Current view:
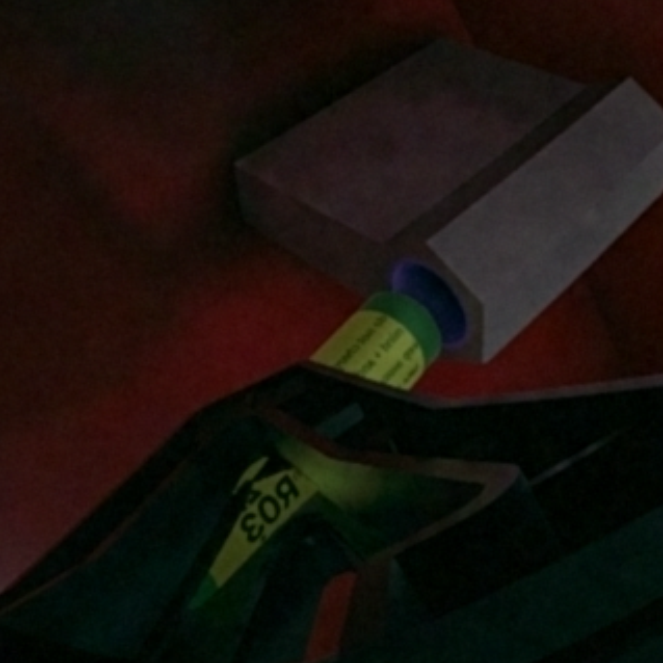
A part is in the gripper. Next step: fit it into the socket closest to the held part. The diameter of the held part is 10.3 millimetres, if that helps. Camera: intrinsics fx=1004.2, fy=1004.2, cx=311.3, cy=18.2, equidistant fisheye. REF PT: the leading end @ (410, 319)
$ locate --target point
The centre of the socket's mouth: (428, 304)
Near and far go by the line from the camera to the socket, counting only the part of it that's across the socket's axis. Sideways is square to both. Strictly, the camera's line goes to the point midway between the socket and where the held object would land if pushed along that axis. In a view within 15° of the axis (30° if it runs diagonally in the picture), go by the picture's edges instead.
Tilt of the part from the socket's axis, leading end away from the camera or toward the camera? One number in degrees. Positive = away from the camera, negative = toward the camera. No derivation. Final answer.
7
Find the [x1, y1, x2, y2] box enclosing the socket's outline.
[392, 263, 466, 343]
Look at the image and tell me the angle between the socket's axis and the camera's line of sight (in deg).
58
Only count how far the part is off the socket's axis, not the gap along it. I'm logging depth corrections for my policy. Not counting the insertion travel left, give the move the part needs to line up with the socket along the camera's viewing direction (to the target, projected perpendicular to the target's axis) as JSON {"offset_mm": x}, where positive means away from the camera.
{"offset_mm": -1.8}
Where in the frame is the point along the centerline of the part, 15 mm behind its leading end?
(335, 400)
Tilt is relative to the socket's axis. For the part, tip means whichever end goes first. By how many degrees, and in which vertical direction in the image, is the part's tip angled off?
7° up
